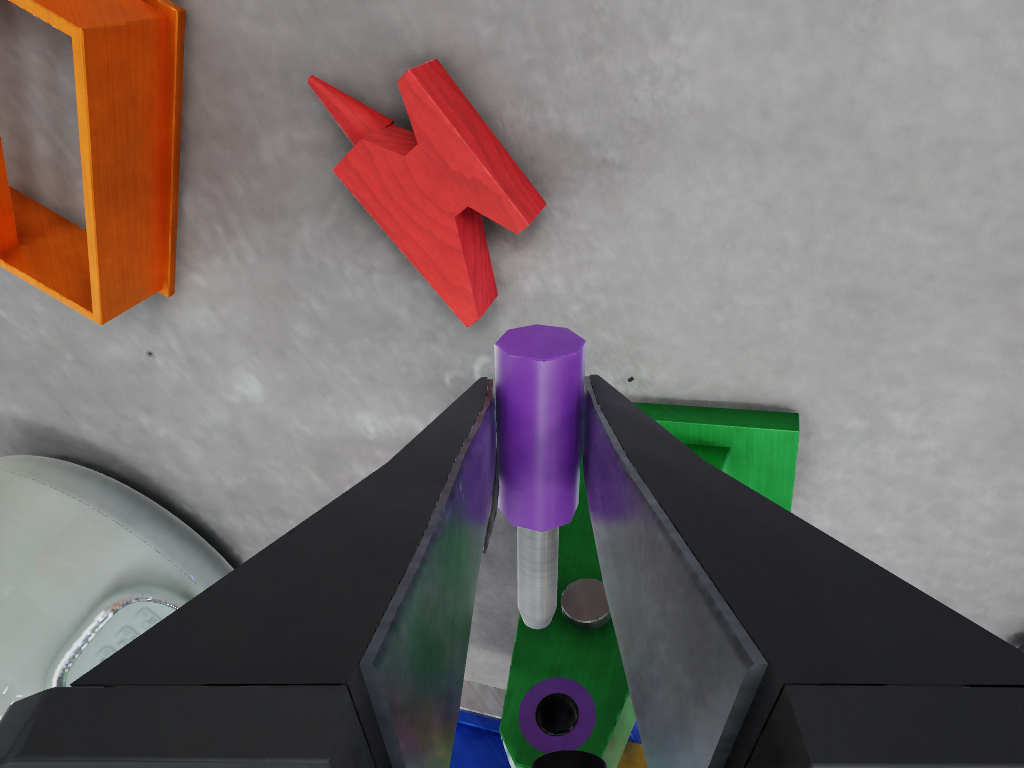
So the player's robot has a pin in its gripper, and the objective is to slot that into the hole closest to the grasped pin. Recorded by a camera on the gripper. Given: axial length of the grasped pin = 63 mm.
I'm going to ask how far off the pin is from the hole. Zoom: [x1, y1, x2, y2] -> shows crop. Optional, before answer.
[400, 478, 690, 768]
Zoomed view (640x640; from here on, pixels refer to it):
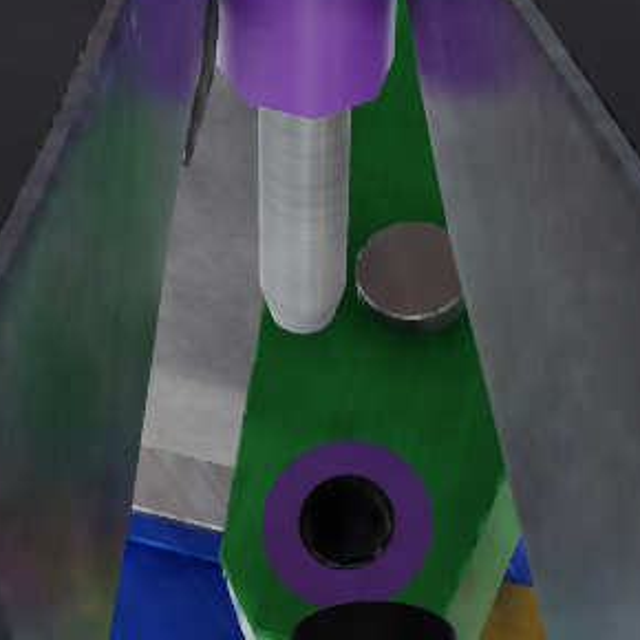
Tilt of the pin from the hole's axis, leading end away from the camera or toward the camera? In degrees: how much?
toward, 4 deg
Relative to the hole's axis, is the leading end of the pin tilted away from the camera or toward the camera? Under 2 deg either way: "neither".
toward
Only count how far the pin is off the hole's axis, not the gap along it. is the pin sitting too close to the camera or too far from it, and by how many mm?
too far from the camera, 2.6 mm
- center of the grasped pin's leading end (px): [302, 310]
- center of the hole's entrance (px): [346, 521]
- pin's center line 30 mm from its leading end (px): [305, 54]
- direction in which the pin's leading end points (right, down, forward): [0.01, 0.89, 0.45]
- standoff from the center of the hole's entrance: 31.1 mm
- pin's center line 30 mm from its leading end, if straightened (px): [246, 82]
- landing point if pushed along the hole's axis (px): [347, 496]
